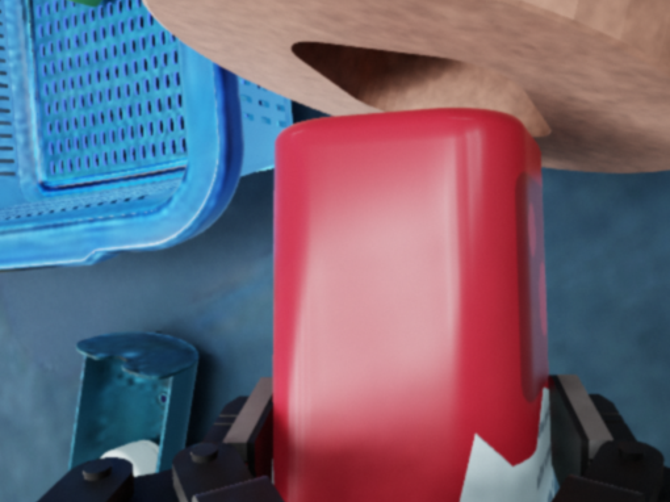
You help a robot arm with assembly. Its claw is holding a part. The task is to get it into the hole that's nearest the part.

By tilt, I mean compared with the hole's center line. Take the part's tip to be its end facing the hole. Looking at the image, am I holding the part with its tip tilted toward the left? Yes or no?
Yes

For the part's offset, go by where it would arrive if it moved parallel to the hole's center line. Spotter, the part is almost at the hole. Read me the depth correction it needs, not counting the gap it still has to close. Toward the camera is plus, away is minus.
-4 mm
